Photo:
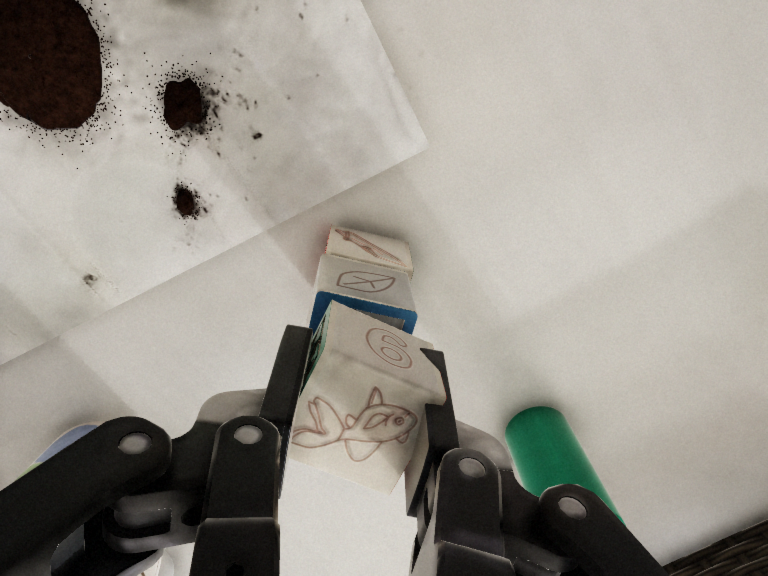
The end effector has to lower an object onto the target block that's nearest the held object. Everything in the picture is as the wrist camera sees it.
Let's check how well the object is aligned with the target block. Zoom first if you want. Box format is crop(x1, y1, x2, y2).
crop(250, 220, 500, 470)
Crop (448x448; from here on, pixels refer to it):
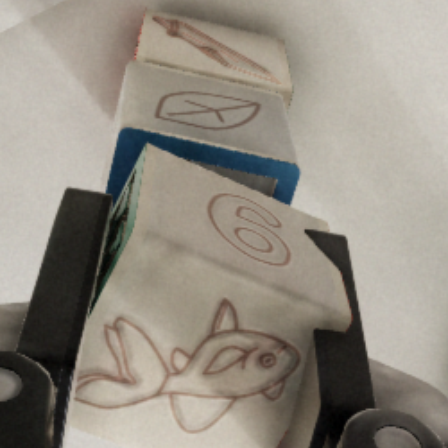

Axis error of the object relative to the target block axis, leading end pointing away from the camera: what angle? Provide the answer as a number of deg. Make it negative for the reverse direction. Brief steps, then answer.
Leading end at [195, 261]
20 mm back along its center line: [195, 329]
If it were straight, that would be at [195, 341]
The difference has a component of 11.1 px nearer to the camera
At about 6.05 px/mm, that's 11.1 / 6.05 = 1.8 mm
Its tail end leans asin(1.8 / 20) = 5° that way, so its leading end points further from the camera
Final answer: 5

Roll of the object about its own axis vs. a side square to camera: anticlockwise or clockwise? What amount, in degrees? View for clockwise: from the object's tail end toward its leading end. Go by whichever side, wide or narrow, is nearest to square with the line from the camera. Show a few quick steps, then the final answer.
Across its leading end, its midline runs from [106, 223] to [282, 297]
Square to the camera, that would run from [97, 260] to [292, 261]
So it's rolled about 25° clockwise
Final answer: 25° clockwise

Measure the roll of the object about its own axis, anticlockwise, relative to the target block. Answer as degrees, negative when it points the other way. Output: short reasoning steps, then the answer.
Across its leading end, its midline runs from [106, 223] to [282, 297]
Matched to the target block, that would run from [100, 240] to [289, 281]
So it's rolled about 12° clockwise
Final answer: -12

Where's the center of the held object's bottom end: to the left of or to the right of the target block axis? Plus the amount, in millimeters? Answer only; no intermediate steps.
0.7 mm right

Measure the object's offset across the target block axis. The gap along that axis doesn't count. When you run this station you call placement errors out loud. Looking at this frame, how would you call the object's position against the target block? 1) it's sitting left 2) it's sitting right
2

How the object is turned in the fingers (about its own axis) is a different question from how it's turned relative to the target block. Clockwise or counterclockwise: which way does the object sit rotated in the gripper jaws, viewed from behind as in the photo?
Clockwise

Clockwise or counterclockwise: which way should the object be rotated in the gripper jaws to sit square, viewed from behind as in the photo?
Counterclockwise
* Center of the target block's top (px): [191, 225]
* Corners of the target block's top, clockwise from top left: [119, 126], [304, 166], [256, 315], [82, 281]
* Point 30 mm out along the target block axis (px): [190, 338]
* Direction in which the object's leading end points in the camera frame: [-0.04, -0.33, 0.94]
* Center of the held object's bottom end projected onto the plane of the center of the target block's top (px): [195, 226]
